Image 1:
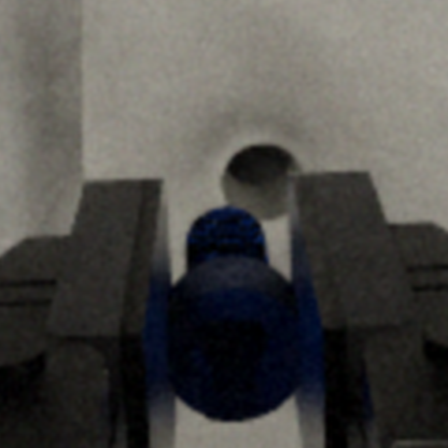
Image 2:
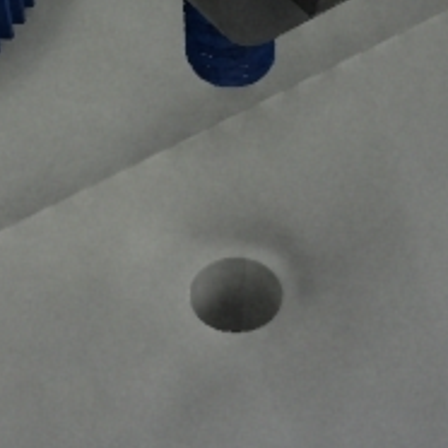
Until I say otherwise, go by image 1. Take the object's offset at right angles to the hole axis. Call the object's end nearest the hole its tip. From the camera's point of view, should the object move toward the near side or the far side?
Toward the far side.
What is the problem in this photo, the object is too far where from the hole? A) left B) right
A
